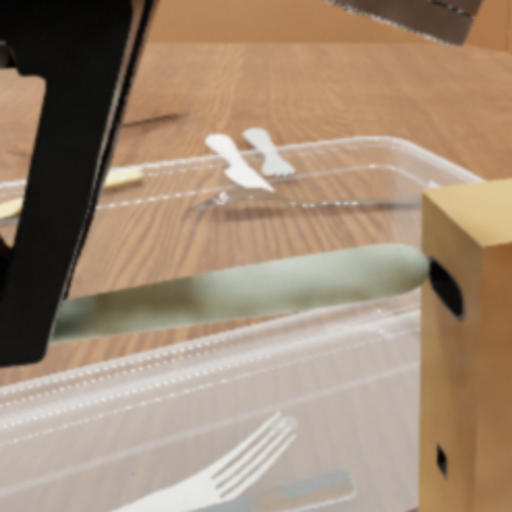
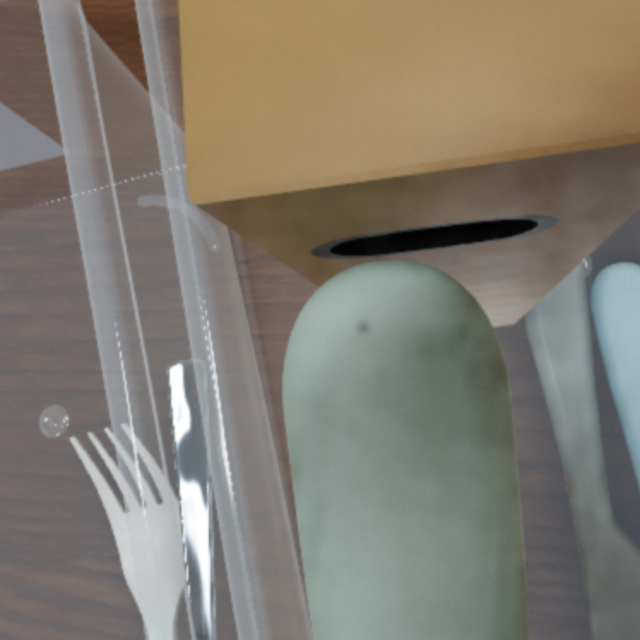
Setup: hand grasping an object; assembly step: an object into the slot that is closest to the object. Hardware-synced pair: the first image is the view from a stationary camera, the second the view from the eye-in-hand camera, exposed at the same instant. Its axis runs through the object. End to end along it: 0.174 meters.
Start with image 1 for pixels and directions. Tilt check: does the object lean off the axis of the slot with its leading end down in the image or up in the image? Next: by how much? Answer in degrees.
0°
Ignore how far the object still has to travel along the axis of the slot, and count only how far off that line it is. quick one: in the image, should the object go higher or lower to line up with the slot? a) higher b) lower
b
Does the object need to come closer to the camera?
Yes.
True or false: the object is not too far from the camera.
False
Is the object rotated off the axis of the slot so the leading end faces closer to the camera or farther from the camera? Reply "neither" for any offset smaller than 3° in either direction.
neither
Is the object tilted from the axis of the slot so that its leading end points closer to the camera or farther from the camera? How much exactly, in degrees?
farther, 1°
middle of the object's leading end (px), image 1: (426, 262)
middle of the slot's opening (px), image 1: (445, 287)
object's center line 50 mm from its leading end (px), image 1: (216, 296)
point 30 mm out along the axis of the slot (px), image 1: (325, 309)
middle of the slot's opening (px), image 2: (432, 238)
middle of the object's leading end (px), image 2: (379, 261)
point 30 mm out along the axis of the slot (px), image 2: (465, 520)
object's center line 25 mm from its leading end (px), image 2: (406, 517)
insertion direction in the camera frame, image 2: [-0.10, -0.98, 0.16]
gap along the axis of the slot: 3.0 mm
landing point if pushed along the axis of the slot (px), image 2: (376, 233)
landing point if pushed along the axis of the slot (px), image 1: (437, 260)
